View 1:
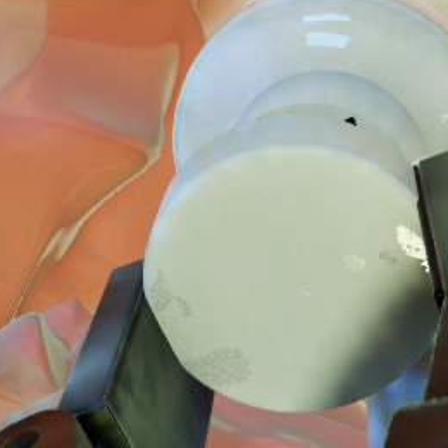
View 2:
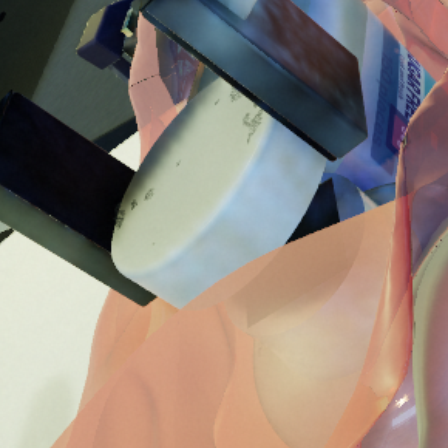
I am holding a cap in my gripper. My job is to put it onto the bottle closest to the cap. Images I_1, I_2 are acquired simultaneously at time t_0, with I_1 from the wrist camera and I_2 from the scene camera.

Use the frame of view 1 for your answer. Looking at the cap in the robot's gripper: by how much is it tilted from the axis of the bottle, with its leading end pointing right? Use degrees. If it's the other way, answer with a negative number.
-7

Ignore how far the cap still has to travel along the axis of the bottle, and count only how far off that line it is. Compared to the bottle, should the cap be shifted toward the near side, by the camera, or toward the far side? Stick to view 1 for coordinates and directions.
Toward the near side, 1.6 mm.

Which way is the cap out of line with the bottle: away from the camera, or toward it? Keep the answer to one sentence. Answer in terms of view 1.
It is out of line away from the camera.
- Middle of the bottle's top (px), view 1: (315, 203)
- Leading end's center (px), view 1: (298, 250)
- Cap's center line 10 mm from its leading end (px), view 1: (296, 284)
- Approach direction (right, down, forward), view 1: [0.10, -0.41, 0.91]
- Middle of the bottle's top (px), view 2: (290, 250)
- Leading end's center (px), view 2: (241, 200)
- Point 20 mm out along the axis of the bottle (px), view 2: (209, 188)
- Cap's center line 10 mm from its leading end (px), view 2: (194, 166)
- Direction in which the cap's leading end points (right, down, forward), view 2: [0.71, 0.57, 0.41]
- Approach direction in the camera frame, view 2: [0.64, 0.57, 0.52]
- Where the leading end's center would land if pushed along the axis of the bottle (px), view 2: (295, 241)
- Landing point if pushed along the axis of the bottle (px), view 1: (311, 213)
